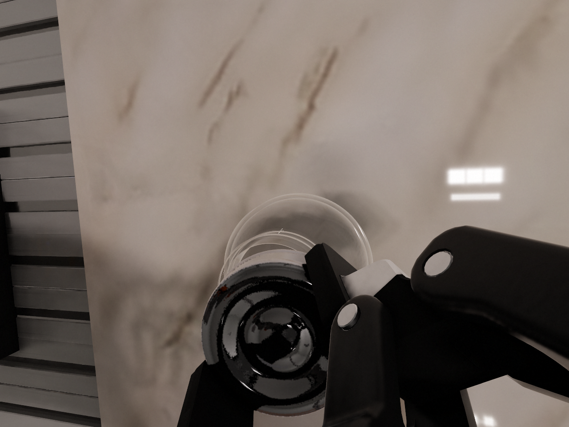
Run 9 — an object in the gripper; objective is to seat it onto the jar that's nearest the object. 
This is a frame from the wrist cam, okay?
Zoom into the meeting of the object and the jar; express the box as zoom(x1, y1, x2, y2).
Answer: zoom(170, 157, 440, 427)
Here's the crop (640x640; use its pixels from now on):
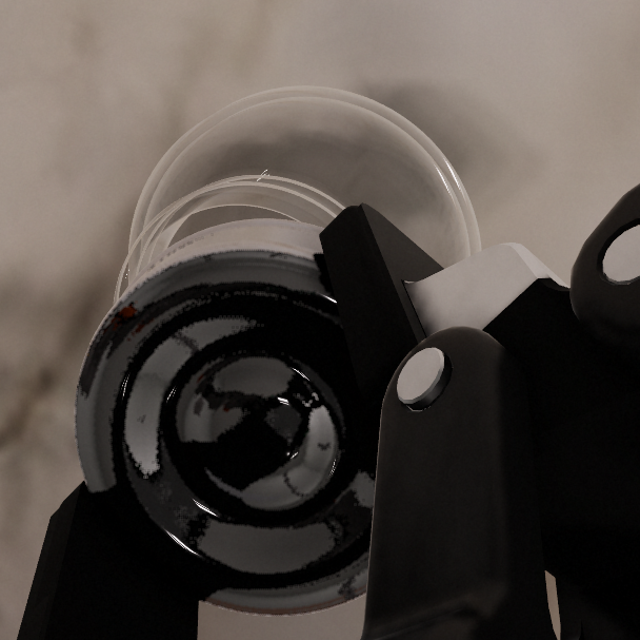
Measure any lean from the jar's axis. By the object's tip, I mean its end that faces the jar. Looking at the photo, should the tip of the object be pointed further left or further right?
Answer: It should be pointed further right.
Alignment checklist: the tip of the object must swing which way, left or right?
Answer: right
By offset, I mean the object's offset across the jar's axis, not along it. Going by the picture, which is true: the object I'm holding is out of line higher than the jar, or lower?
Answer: lower
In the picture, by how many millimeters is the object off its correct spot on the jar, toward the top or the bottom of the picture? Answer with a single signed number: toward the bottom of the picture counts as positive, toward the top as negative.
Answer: +3.5 mm
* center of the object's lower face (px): [271, 393]
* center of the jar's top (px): [241, 333]
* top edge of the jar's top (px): [241, 190]
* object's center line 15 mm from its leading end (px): [255, 443]
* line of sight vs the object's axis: 25°
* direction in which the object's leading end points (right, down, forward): [0.14, -0.11, 0.98]
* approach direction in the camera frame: [0.25, -0.10, 0.96]
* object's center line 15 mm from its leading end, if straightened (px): [242, 441]
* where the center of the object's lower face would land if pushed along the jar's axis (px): [293, 358]
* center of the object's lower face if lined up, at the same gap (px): [214, 364]
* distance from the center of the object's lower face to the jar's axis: 0.95 cm
